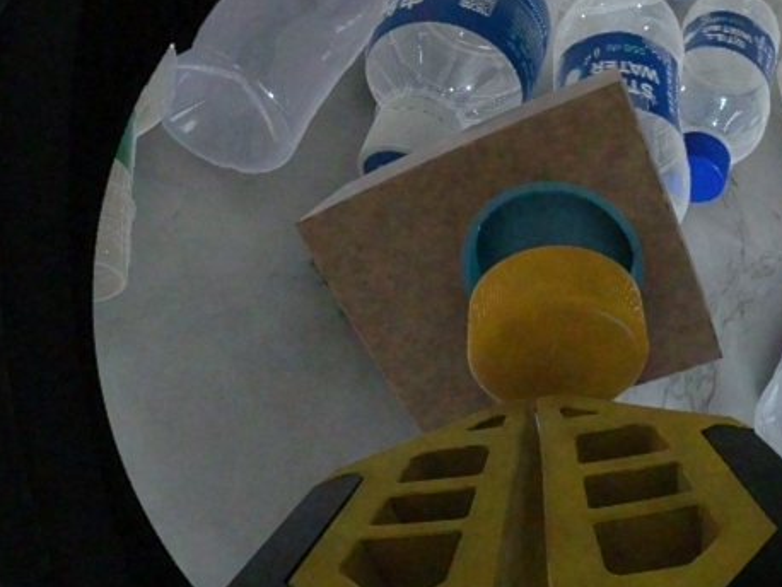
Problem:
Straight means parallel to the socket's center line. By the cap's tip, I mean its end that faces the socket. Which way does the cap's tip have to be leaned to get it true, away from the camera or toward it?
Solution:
Away
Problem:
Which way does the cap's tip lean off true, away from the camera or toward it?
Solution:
Toward
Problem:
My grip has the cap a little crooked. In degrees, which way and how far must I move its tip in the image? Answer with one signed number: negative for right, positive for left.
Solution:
-10°
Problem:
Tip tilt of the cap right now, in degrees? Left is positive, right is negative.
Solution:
+10°
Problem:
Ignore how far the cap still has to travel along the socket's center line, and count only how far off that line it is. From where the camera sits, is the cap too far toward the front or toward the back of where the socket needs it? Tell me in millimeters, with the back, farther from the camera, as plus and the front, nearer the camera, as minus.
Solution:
+1.5 mm
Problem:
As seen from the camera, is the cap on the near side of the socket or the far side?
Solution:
far
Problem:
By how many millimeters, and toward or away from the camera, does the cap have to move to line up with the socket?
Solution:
1.5 mm toward the camera.
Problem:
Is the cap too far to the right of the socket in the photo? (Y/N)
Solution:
Y
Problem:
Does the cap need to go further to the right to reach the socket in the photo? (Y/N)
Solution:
N
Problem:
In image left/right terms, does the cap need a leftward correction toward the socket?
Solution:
Yes
